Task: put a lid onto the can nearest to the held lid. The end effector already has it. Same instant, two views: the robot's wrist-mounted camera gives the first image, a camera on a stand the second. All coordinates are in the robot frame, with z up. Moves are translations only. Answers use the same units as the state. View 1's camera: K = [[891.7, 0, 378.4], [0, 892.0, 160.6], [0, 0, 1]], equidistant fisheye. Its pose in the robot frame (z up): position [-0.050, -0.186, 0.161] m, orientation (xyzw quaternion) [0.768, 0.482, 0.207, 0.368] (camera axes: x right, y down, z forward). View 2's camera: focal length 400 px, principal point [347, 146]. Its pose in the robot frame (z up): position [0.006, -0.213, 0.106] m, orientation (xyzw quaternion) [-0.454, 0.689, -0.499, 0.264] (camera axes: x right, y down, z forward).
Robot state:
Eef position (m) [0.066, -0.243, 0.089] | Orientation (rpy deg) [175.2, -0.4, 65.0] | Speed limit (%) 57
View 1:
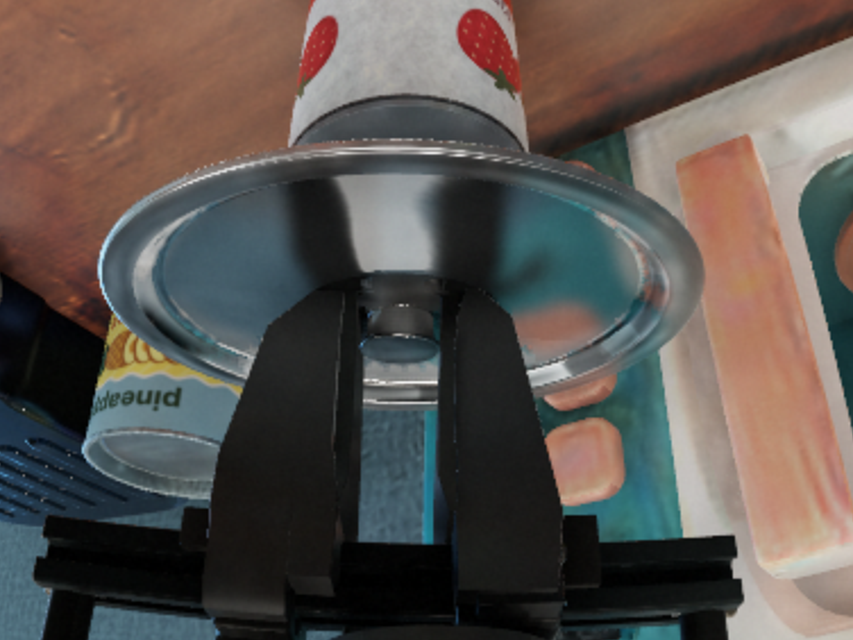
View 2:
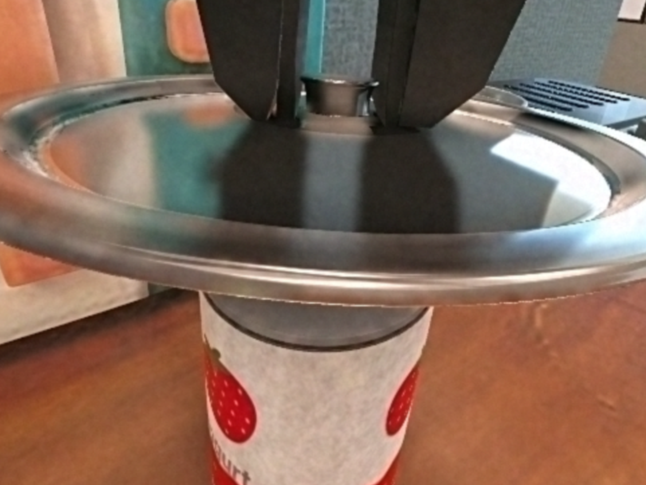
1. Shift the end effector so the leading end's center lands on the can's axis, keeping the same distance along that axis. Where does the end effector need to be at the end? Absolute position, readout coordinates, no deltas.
[0.066, -0.242, 0.089]
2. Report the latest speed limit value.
57%
